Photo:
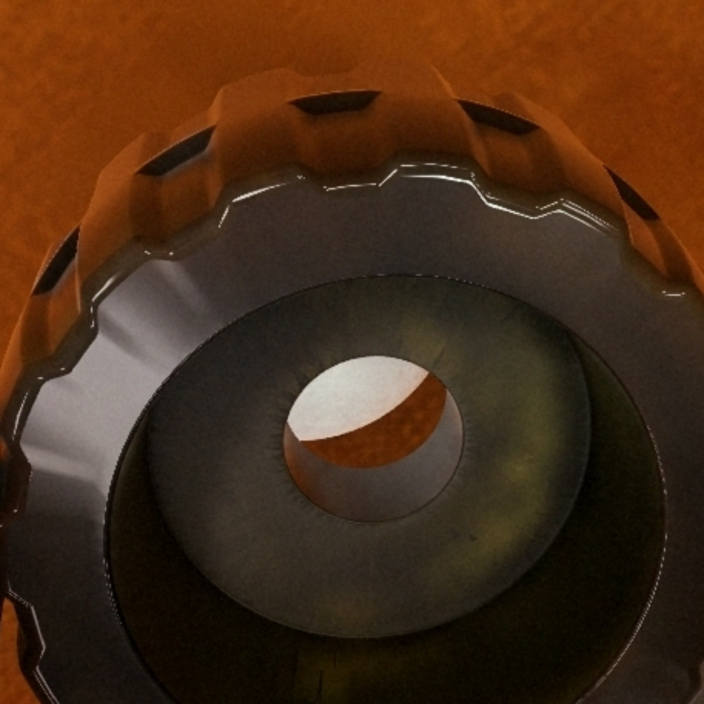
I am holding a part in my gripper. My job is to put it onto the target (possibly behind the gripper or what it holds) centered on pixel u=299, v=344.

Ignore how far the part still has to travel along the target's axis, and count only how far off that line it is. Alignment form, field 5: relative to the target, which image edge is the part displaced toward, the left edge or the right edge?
Right edge
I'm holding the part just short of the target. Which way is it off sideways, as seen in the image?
Right.
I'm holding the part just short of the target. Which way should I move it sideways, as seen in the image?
Left.
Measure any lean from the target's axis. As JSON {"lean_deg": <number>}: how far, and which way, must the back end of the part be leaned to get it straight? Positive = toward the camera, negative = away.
{"lean_deg": -5}
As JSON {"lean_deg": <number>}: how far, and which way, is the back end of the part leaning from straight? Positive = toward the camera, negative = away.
{"lean_deg": 5}
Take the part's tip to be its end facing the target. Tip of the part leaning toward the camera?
No
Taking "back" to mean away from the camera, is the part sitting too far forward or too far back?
too far forward
